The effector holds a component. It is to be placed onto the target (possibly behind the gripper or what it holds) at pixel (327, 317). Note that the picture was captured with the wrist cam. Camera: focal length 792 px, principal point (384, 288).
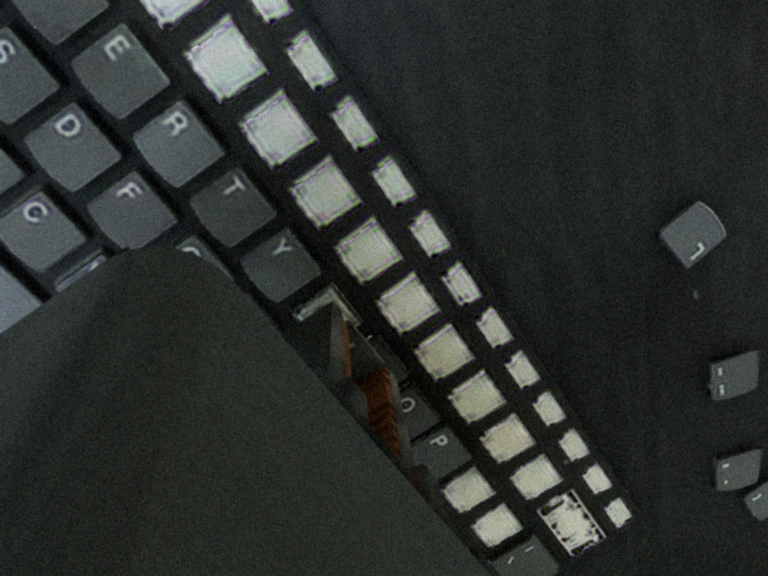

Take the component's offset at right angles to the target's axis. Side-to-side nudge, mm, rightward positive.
-1 mm
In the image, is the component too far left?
No
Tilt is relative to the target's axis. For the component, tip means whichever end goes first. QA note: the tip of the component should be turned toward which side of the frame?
Left
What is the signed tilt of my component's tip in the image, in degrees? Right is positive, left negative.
7°
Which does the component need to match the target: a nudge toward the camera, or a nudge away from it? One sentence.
It needs a nudge toward the camera.
